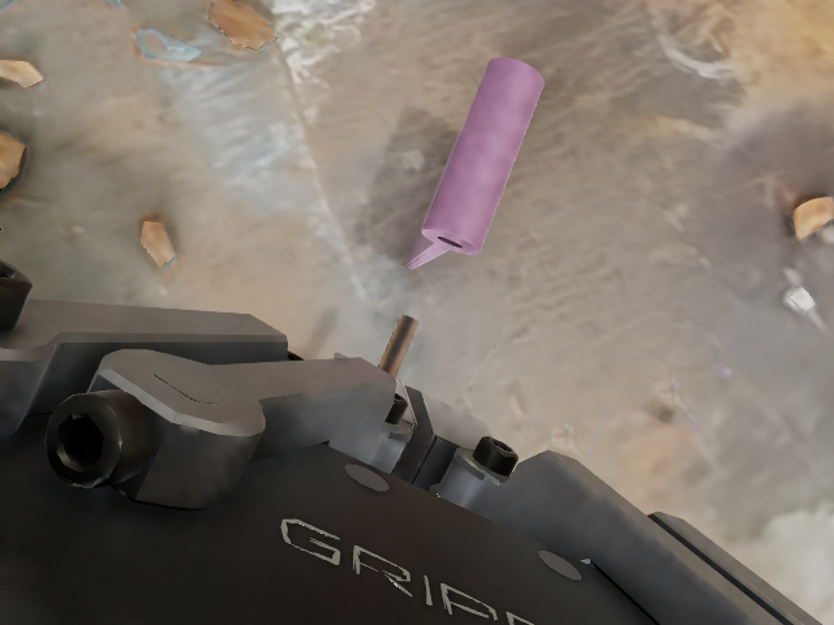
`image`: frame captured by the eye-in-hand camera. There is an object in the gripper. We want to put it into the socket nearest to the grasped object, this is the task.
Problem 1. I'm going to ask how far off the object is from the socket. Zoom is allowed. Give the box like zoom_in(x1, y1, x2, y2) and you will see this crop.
zoom_in(290, 150, 560, 420)
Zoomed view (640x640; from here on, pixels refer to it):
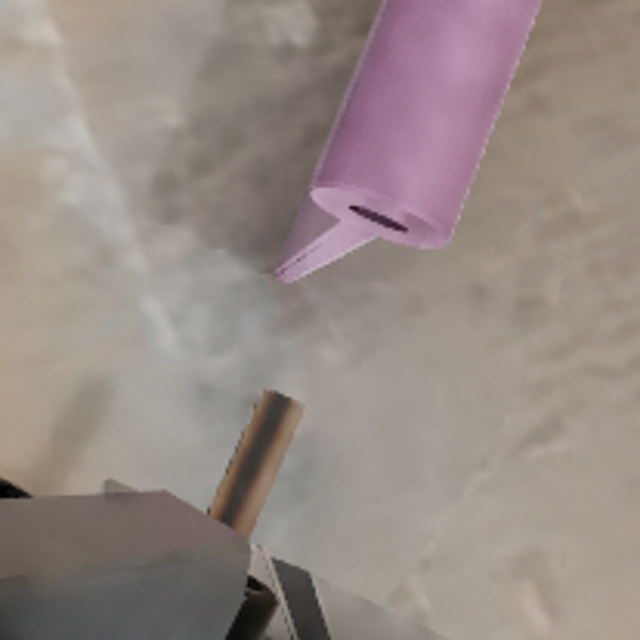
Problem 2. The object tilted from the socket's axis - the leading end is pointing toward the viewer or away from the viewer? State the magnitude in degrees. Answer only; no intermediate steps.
13° away
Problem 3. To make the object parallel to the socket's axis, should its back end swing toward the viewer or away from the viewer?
away
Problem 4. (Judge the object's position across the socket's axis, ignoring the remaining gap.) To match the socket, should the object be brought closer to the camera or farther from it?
Farther
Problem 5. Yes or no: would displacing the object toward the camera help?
No
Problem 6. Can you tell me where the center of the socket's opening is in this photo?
[378, 218]
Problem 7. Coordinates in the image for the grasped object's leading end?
[283, 397]
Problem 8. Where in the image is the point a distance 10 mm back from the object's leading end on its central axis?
[244, 491]
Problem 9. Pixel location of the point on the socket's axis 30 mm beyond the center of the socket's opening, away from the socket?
[267, 504]
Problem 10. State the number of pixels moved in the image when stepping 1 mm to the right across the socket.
10.2
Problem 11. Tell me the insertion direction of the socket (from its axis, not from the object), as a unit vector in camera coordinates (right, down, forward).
[0.36, -0.92, 0.14]
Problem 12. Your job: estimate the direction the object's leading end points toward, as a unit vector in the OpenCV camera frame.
[0.36, -0.86, 0.36]
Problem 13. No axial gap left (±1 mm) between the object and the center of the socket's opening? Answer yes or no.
no
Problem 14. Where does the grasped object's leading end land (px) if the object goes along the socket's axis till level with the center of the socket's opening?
[361, 199]
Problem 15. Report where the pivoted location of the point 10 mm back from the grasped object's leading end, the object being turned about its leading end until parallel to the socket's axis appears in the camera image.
[244, 496]
